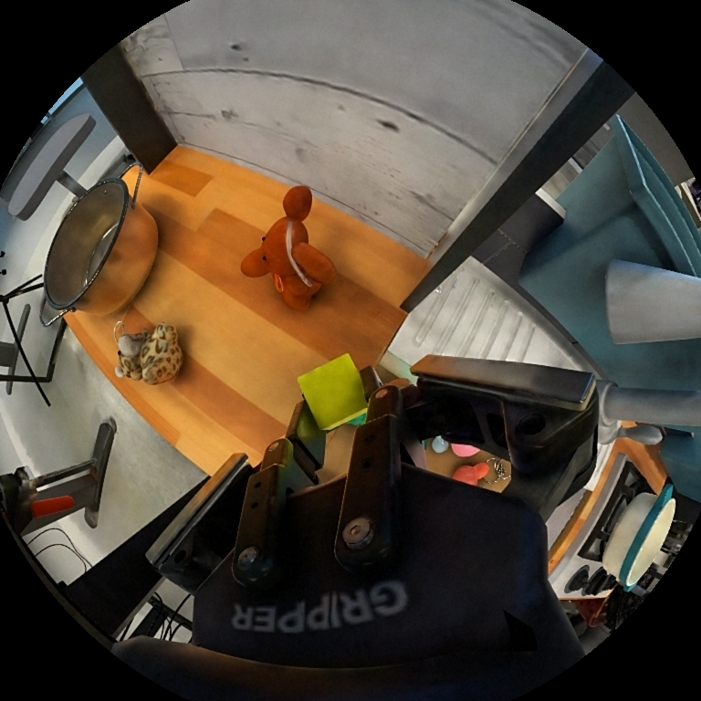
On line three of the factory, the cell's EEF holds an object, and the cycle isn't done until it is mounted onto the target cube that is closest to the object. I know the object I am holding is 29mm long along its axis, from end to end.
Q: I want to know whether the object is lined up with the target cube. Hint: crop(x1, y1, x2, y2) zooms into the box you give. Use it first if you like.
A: crop(280, 330, 430, 480)
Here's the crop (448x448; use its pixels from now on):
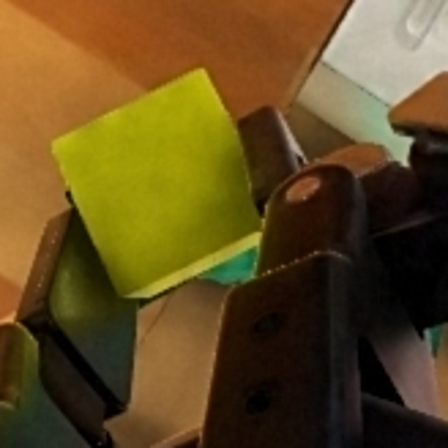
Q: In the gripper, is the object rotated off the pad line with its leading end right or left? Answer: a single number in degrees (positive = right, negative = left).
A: -9
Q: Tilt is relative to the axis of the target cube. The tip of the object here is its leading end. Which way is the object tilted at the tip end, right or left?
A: Right
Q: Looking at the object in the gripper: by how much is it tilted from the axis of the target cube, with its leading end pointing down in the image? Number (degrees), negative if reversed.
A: 12
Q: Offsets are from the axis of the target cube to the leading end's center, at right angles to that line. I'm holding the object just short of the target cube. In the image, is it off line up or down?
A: up
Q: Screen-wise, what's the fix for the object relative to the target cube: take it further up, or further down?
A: Take it further down on the screen.
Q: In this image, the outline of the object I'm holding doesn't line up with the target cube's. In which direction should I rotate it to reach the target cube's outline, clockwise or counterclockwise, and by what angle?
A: Counterclockwise, 4°.
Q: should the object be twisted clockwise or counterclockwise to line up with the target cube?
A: counterclockwise
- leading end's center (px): [181, 201]
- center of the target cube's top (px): [158, 219]
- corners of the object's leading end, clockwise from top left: [86, 170], [215, 106], [280, 233], [147, 298]
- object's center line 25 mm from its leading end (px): [164, 184]
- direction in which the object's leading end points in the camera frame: [0.08, 0.29, 0.95]
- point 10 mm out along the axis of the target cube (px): [158, 224]
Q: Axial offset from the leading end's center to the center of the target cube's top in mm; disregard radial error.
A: Hard to tell when looking along the axis: probably 2 to 20 mm. A side view would settle it.
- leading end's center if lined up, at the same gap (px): [158, 222]
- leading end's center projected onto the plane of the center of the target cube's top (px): [181, 199]
